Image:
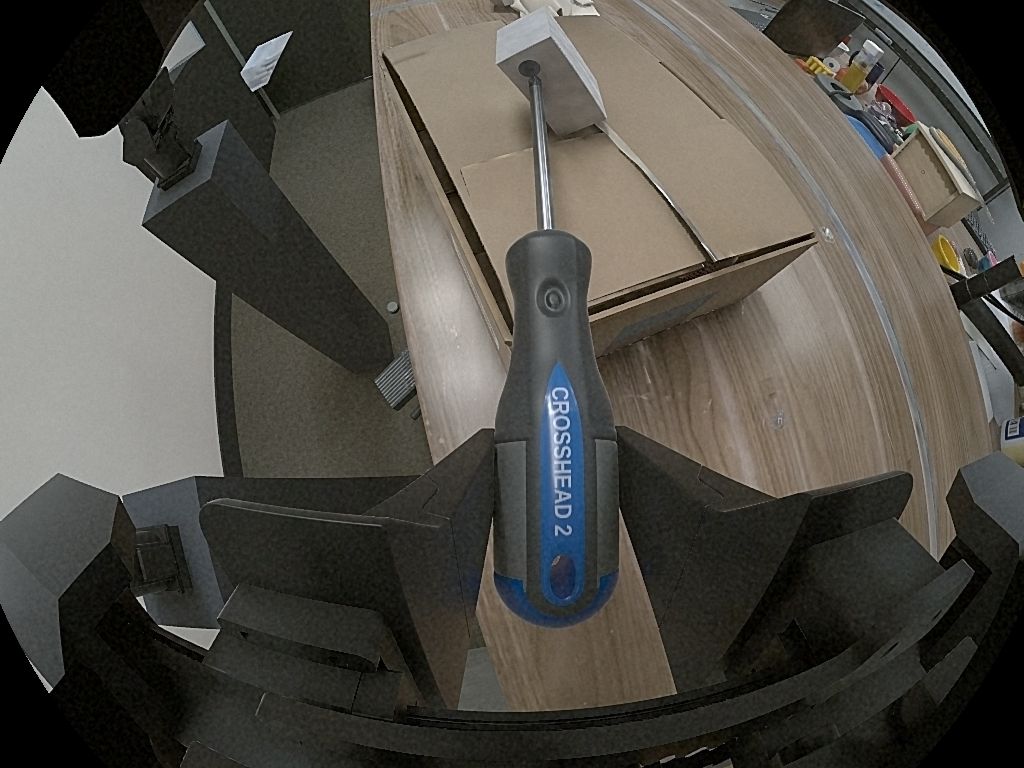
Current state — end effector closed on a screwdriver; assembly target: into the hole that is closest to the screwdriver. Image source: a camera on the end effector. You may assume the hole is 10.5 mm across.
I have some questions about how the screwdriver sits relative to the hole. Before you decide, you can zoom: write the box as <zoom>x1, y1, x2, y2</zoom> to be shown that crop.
<zoom>470, 20, 570, 120</zoom>
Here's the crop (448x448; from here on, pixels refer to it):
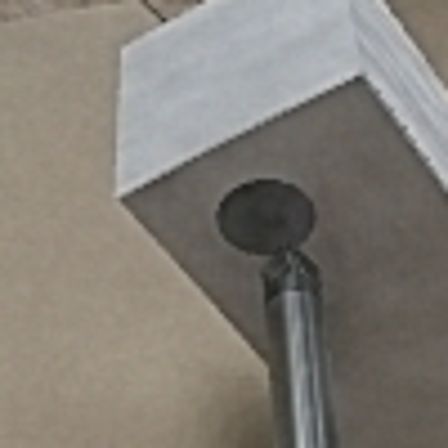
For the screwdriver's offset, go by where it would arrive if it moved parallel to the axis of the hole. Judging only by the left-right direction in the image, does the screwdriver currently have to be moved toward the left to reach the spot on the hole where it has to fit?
Yes
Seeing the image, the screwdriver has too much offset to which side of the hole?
The right
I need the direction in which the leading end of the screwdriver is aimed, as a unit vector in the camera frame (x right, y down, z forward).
[-0.01, -0.97, 0.23]
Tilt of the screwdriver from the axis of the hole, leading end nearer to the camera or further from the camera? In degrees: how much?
0.4° further
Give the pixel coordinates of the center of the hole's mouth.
(266, 217)
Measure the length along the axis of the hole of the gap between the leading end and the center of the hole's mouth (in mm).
3.0
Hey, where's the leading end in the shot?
(288, 247)
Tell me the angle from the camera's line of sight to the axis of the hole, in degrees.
30.4
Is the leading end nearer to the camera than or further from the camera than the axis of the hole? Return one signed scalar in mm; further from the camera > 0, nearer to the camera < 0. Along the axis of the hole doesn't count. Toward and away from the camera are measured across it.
2.5
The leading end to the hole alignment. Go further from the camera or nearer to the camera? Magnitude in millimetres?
2.5 mm nearer
